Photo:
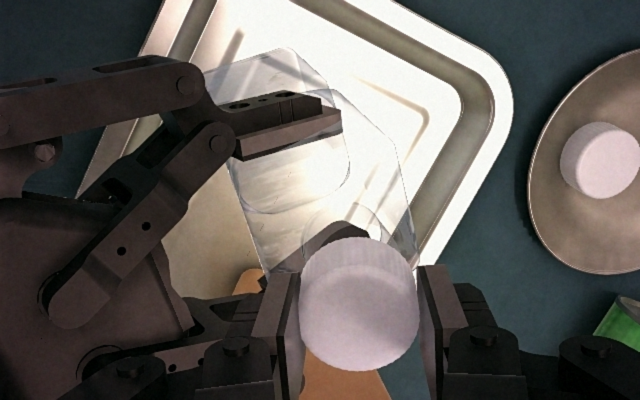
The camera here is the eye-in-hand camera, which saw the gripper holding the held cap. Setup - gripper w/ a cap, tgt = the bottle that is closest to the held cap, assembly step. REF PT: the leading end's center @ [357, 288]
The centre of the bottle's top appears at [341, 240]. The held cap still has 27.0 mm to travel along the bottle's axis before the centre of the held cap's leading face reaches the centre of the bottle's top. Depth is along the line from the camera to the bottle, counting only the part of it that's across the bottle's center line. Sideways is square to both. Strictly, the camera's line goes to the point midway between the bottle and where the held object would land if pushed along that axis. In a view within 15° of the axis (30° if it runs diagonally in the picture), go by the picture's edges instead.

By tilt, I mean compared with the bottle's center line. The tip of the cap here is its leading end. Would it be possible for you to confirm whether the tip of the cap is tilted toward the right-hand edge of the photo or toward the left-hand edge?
It is tilted toward the right-hand edge.
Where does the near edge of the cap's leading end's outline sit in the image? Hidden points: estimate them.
[330, 241]
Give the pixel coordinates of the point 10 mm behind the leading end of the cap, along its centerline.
[357, 309]
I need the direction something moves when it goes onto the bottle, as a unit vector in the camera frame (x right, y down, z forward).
[-0.24, -0.38, 0.90]
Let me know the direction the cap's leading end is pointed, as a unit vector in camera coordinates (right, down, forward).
[0.04, -0.39, 0.92]
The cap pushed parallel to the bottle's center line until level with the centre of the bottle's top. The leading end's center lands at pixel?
[330, 242]
